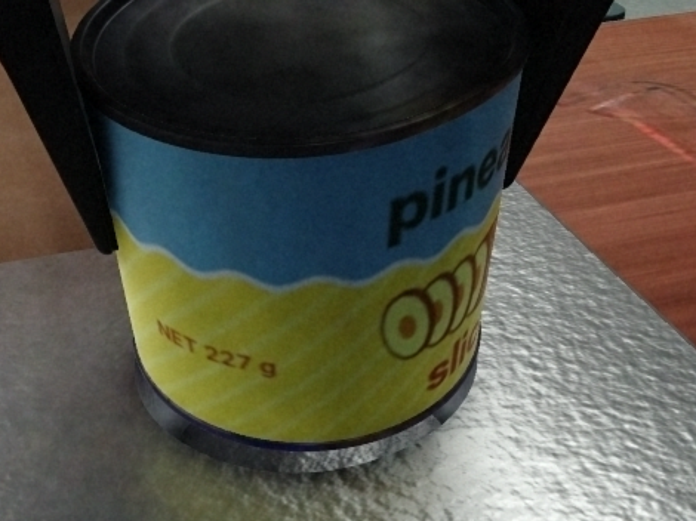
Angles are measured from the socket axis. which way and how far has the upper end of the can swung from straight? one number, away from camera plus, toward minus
-6°
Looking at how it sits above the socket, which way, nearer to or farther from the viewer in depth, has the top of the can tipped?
Toward the viewer
